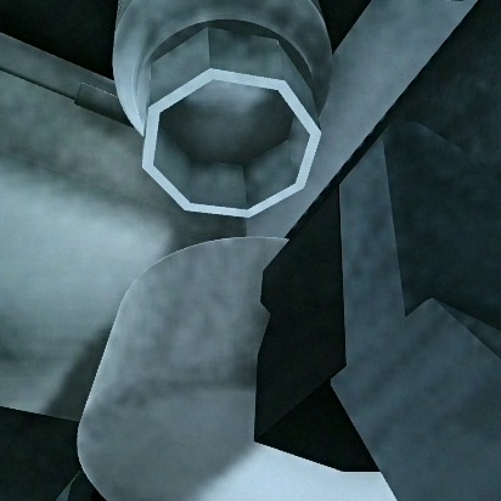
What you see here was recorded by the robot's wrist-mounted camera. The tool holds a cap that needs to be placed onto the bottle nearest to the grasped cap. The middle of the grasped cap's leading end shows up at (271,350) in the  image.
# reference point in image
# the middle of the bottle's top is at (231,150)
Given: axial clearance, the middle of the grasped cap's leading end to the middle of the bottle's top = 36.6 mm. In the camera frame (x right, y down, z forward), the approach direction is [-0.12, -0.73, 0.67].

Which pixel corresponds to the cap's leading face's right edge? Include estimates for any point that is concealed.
(427,357)
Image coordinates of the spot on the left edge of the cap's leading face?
(120,344)
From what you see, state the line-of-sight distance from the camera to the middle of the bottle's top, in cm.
9.7 cm
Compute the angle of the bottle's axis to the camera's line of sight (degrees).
36
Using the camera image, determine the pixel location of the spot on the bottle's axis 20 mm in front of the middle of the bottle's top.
(240,253)
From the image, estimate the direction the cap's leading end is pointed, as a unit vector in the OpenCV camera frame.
[0.07, -0.72, 0.70]
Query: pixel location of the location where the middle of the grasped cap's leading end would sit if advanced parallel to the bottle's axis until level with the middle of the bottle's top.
(246,130)
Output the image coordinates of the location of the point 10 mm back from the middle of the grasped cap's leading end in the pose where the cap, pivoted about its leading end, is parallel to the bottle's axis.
(282,441)
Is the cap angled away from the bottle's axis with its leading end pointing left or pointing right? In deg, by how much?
11 degrees right
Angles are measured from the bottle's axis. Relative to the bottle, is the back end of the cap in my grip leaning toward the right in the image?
No
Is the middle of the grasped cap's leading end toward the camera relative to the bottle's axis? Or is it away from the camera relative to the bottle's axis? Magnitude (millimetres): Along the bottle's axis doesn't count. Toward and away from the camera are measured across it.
3 mm toward
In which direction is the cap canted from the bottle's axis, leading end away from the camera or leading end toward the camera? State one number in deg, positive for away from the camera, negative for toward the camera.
2
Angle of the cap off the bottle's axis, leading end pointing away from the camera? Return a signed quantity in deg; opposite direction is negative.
2
